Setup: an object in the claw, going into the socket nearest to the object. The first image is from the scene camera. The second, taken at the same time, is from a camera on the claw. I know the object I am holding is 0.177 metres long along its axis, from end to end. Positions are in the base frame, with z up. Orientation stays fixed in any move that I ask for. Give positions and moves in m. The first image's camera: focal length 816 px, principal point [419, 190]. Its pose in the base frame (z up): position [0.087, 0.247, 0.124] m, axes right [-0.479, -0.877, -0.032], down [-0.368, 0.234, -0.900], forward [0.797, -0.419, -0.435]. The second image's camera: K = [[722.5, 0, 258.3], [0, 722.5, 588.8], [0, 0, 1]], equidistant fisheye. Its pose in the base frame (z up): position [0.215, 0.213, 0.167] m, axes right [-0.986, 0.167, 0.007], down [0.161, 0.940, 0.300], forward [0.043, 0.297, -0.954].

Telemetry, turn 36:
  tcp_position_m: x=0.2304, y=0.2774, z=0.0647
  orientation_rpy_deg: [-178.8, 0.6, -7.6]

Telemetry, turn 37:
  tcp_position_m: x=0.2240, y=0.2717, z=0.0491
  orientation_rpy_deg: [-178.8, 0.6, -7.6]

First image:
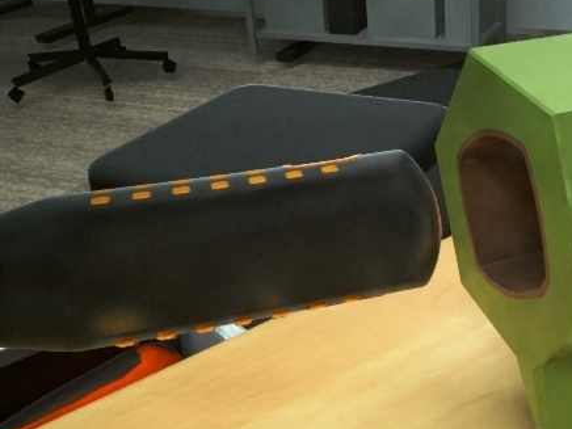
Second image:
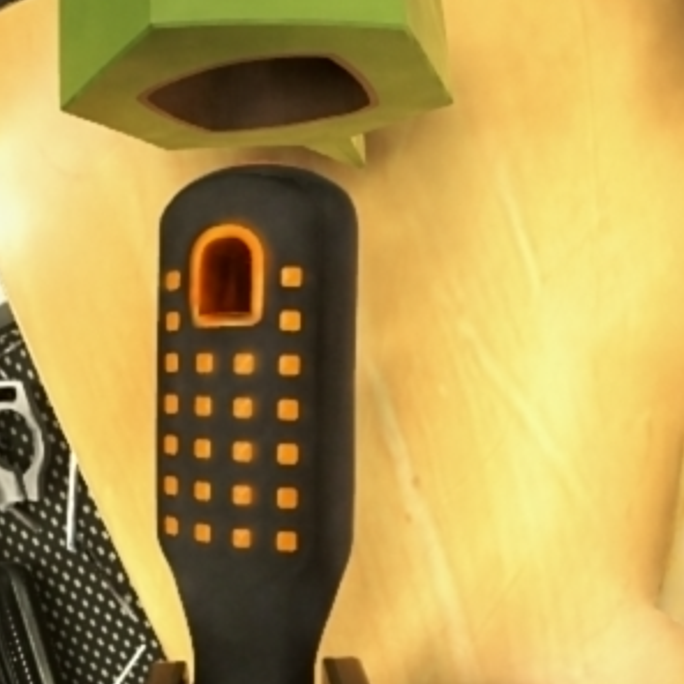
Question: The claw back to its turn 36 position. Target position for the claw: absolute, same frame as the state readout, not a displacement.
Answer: x=0.2304, y=0.2774, z=0.0647
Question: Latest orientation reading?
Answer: [-178.8, 0.6, -7.6]
